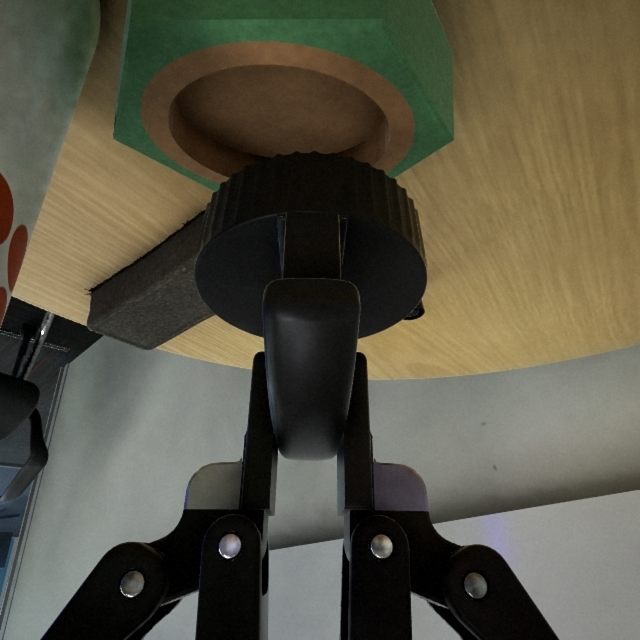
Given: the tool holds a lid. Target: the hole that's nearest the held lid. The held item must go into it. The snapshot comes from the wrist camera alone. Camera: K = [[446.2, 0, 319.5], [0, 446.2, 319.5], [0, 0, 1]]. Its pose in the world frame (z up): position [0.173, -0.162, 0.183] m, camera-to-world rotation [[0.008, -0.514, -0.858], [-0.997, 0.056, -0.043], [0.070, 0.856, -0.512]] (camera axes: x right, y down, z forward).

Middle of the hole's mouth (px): (281, 141)
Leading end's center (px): (312, 238)
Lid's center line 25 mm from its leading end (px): (310, 303)
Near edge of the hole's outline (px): (278, 64)
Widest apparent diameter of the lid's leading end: 215 px
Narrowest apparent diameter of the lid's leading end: 145 px
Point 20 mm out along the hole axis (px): (279, 199)
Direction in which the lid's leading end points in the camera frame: [0.00, -0.86, 0.50]
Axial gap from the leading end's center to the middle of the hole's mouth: 32 mm
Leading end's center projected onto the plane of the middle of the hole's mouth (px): (314, 146)

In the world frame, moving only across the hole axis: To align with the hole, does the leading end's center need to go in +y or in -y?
+y

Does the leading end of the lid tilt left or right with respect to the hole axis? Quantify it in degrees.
0°

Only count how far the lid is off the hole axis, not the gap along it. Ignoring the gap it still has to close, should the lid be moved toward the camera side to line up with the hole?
Yes

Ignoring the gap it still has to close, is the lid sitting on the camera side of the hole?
No

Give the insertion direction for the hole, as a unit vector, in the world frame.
[0.39, -0.08, -0.92]

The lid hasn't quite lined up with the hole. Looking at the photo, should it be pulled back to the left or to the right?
It should be pulled back to the left.

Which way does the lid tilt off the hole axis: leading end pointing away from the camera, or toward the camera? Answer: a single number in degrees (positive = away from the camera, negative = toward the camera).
+22

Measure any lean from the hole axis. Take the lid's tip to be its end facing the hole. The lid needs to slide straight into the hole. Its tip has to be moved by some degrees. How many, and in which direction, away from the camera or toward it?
22 degrees, toward the camera.

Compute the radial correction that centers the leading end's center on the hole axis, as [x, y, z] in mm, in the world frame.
[2.9, 10.8, 0.2]
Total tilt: 22°
